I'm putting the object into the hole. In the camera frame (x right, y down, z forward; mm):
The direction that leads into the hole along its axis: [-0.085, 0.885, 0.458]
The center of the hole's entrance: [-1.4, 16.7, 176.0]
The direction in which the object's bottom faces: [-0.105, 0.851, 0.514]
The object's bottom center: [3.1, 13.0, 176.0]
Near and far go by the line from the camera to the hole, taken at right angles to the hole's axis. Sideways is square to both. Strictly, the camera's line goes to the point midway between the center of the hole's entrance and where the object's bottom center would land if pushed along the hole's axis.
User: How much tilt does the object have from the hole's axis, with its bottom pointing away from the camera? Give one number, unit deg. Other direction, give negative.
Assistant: 4

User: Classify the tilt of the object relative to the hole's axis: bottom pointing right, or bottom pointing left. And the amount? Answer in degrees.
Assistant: 1 degree left

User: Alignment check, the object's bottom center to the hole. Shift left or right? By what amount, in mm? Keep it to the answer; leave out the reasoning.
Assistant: 4 mm left

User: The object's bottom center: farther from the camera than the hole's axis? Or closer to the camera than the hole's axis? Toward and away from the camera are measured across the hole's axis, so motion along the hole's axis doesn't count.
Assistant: farther
